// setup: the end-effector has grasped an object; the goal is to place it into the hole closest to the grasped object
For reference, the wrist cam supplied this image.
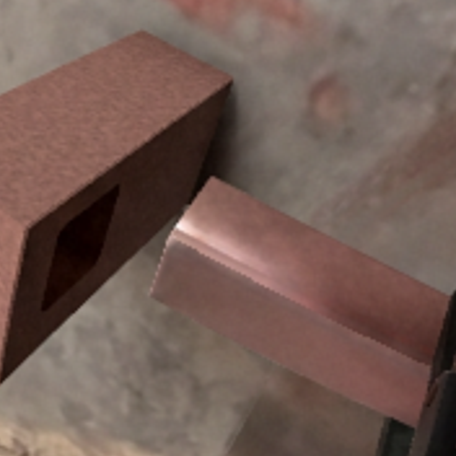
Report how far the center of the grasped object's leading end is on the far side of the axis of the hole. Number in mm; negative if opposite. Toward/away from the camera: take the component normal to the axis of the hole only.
1.7

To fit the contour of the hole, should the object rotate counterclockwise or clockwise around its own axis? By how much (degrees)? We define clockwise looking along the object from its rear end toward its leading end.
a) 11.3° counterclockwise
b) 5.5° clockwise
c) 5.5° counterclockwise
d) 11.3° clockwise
d

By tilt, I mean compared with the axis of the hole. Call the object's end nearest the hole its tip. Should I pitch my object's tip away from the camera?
Yes.

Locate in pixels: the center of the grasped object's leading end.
(180, 236)

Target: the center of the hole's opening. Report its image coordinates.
(80, 247)

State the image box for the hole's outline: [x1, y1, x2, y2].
[38, 180, 122, 317]

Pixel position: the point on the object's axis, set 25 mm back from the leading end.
(276, 286)

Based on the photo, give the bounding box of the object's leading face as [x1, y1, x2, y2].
[146, 171, 214, 301]

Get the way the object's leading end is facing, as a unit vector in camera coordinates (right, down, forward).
[-0.89, -0.45, 0.03]

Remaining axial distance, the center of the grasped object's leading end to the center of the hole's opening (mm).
19.2 mm

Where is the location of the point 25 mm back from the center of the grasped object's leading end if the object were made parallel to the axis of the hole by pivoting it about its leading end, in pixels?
(274, 287)

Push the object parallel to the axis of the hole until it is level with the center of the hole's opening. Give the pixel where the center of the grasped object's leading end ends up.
(112, 197)

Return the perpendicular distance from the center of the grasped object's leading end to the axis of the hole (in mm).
14.3
